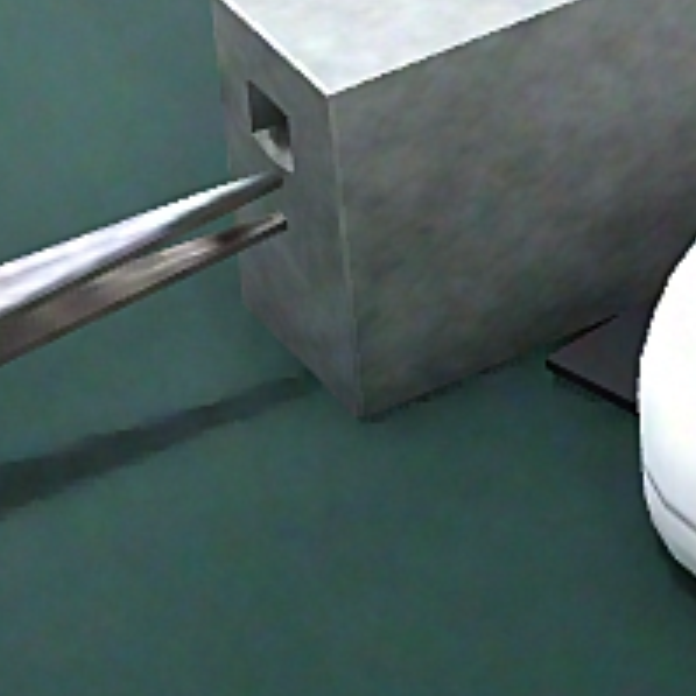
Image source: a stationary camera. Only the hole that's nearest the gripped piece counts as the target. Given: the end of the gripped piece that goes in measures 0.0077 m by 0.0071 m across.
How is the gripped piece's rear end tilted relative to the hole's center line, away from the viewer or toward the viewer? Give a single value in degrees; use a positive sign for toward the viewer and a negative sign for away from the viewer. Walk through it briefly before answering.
Leading end at (282, 198)
20 mm back along its center line: (103, 273)
If it were straight, that would be at (106, 267)
The difference has a component of 6.7 px away from the viewer
At about 3.35 px/mm, that's 6.7 / 3.35 = 2.0 mm
Its rear end leans asin(2.0 / 20) = 6° that way, so its leading end points toward the viewer
So: -6

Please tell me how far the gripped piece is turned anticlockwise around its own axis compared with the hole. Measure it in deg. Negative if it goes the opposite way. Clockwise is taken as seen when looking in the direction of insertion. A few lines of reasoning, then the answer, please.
Across its leading end, its midline runs from (278, 172) to (285, 223)
Matched to the hole, that would run from (276, 170) to (287, 225)
So it's rolled about 6° clockwise
So: -6

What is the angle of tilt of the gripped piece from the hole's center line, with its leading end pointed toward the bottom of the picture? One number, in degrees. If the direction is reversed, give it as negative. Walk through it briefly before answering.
Leading end at (282, 198)
20 mm back along its center line: (103, 273)
If it were straight, that would be at (106, 267)
The difference has a component of 4.8 px toward the bottom of the picture
At about 10.07 px/mm, that's 4.8 / 10.07 = 0.5 mm
Its rear end leans asin(0.5 / 20) = 1° that way, so its leading end points toward the top of the picture
So: -1

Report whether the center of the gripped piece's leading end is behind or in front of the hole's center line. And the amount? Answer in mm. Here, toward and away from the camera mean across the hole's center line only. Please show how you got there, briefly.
Leading end at (282, 198), hole at (270, 127)
Gap along the axis ≈ 2.4 mm
Pushed straight in, it lands at (302, 190)
Its miss has a component of 7.4 px toward the viewer
Scale that way ≈ 3.63 px/mm
Offset = 7.4 / 3.63 = 2.0 mm
So: in front, 2.0 mm

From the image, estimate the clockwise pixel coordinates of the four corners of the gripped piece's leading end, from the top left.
(274, 167), (282, 178), (289, 229), (281, 218)

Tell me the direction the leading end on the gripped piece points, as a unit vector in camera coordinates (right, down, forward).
[0.90, -0.37, 0.22]
